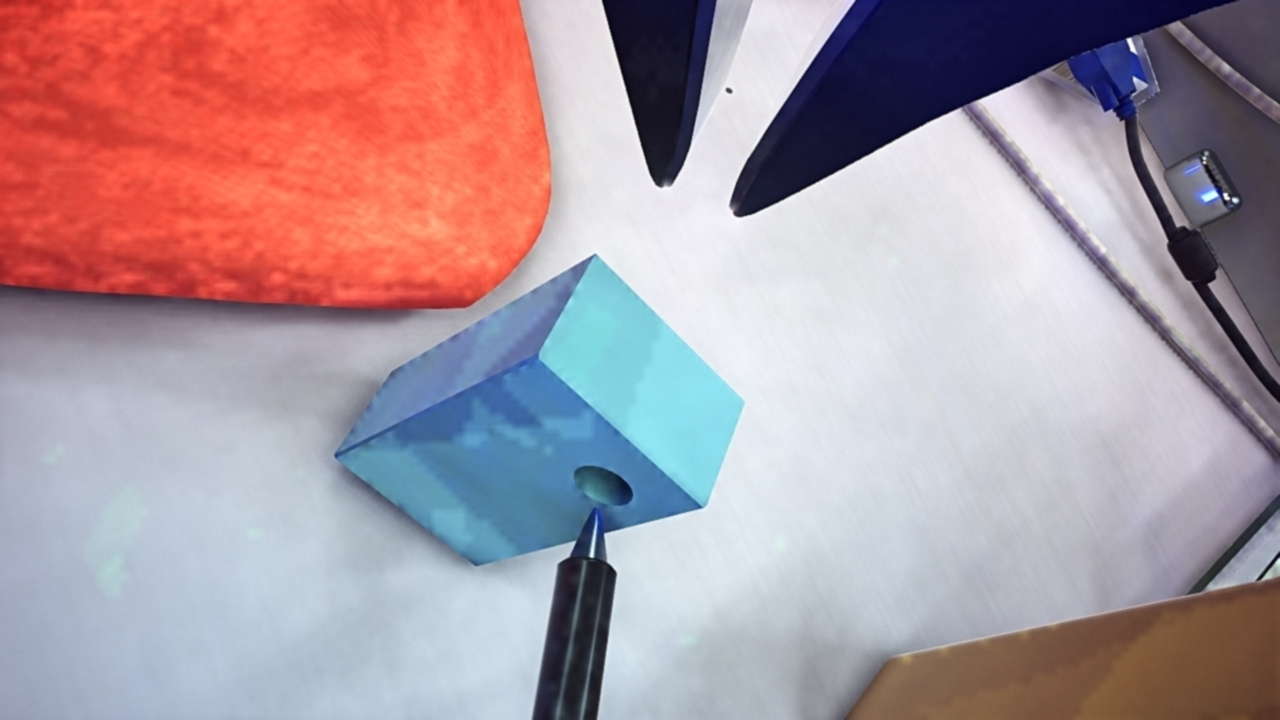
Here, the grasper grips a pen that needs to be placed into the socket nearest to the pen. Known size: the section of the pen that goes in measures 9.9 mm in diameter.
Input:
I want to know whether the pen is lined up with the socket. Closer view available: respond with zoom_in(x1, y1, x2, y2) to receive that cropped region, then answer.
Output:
zoom_in(440, 430, 730, 720)
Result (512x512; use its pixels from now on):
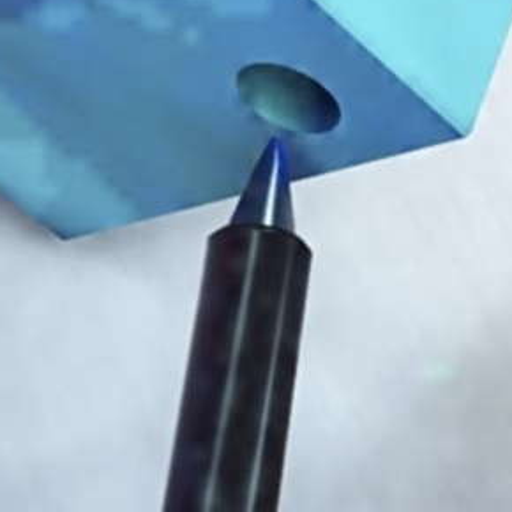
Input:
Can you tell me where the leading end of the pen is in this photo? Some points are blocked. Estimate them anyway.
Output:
(276, 138)
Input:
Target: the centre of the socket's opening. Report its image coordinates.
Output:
(287, 98)
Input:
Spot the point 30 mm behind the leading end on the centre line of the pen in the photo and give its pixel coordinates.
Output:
(226, 461)
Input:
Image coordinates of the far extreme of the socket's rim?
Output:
(276, 124)
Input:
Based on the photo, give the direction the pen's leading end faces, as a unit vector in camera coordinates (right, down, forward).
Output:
[0.12, -0.86, 0.49]
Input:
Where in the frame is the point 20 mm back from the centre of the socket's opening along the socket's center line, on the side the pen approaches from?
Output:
(204, 280)
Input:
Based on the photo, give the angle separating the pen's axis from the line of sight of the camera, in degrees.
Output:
69.8°
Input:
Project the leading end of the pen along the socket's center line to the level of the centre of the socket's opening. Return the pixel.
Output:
(282, 123)
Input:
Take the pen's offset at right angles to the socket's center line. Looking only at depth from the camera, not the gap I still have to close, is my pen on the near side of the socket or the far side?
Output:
It's on the far side.
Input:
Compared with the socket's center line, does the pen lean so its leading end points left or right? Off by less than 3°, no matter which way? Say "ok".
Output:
left
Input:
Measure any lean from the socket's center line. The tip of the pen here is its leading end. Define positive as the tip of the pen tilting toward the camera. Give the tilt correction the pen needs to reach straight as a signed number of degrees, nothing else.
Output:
-8.1
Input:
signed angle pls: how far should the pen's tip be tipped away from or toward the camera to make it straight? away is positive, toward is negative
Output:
+8.1°
